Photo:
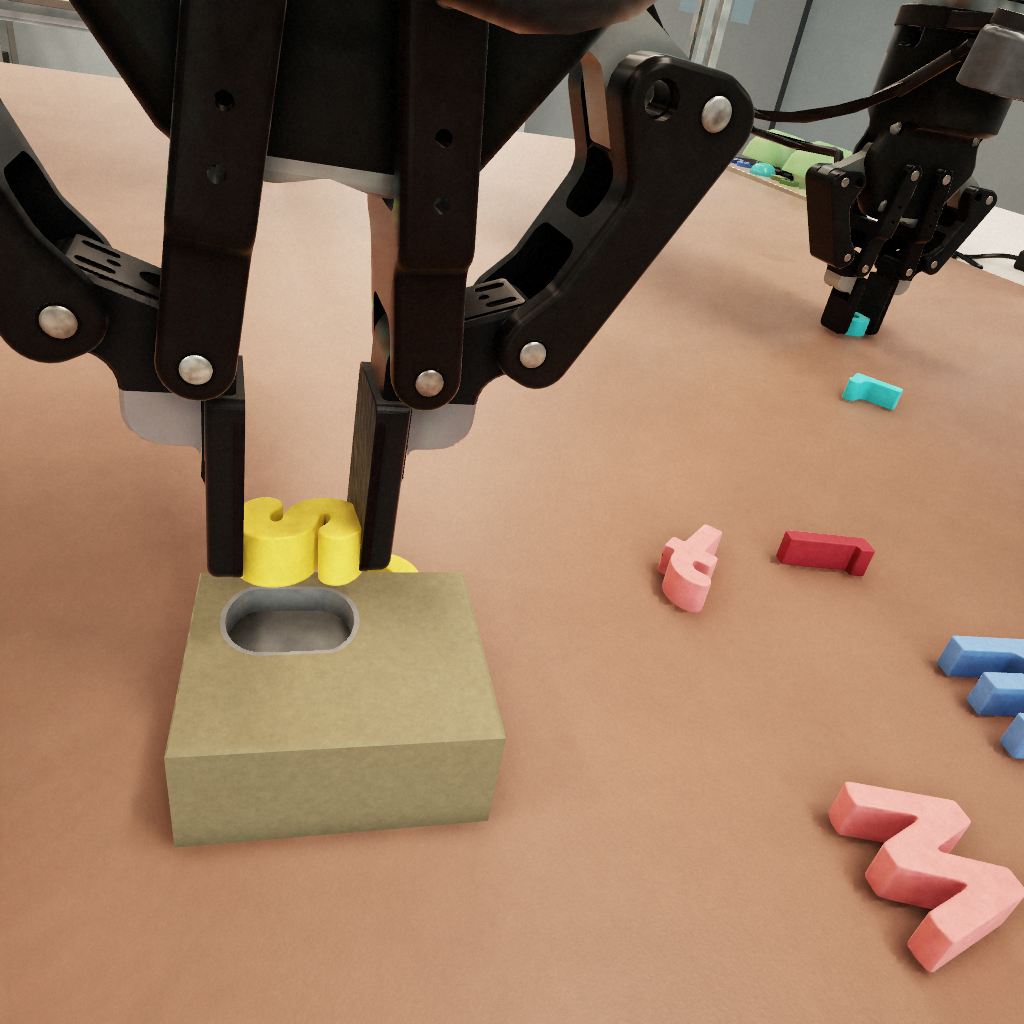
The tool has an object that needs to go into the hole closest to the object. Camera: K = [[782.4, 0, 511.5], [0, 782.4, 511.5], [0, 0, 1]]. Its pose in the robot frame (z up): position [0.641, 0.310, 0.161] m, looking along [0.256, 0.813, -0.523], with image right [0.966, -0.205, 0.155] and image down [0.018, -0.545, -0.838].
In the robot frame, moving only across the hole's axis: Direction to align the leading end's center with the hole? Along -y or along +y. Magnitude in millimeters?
+y, 2.0 mm

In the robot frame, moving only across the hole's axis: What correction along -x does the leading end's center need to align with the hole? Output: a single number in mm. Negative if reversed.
1.8

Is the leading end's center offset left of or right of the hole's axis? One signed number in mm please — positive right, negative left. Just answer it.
1.7

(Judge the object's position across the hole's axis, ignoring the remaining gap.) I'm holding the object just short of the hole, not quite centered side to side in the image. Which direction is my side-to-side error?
Rightward.

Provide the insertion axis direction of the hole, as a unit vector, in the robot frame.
[0.00, 0.00, -1.00]

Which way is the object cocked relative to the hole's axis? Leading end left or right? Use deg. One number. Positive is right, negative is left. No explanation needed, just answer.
1

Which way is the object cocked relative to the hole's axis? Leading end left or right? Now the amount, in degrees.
right, 1°

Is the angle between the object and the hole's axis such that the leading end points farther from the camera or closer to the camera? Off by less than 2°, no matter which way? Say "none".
closer

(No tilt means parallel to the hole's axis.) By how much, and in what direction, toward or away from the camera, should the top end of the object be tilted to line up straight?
8° toward the camera

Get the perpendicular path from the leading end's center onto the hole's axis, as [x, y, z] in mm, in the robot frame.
[-1.8, 2.0, 0.0]

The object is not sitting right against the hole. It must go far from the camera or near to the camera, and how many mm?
Far from the camera, by 2.0 mm.

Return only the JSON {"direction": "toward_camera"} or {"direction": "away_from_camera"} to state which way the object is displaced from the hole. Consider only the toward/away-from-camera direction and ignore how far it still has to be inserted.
{"direction": "toward_camera"}

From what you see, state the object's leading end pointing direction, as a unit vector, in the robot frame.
[0.01, -0.15, -0.99]

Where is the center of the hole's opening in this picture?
x=291, y=618

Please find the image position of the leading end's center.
x=300, y=563

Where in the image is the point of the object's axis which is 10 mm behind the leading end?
x=300, y=519

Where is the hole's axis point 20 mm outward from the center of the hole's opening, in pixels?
x=291, y=543

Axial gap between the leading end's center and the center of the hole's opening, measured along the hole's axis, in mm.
16.2 mm

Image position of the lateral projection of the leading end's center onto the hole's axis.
x=291, y=558

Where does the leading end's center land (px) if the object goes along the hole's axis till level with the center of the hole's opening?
x=299, y=624

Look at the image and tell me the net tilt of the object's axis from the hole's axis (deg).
8°

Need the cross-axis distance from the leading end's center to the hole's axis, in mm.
2.7 mm
